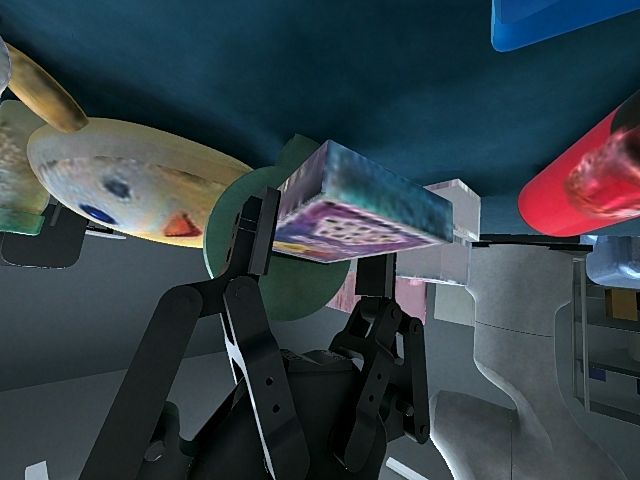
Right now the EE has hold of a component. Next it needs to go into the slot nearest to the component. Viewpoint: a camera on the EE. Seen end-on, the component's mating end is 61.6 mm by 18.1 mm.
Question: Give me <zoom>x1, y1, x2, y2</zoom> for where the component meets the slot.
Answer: <zoom>190, 80, 440, 330</zoom>
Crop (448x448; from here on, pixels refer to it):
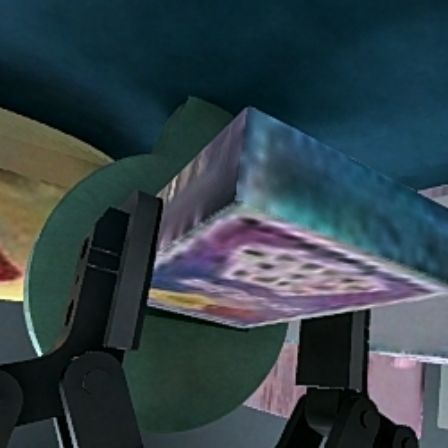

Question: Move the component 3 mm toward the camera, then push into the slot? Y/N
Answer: No. That move goes the wrong way. Tilt the component's rear end 6° down in the image and 3° toward the camera, pivoting on its leading end. Twist it 3° counterclockwise, as seen from its rear end. Shift the component 3 mm away from the camera. Then push it straight in.
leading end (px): [179, 290]
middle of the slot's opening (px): [182, 290]
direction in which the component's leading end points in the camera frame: [-0.52, 0.17, 0.84]
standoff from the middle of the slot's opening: 4 mm
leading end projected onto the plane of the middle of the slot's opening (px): [176, 290]
